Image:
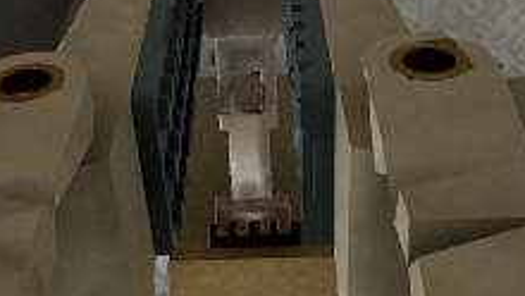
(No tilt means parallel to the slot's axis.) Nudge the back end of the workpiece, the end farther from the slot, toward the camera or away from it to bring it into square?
Toward the camera
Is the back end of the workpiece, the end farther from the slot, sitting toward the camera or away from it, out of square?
Away from it
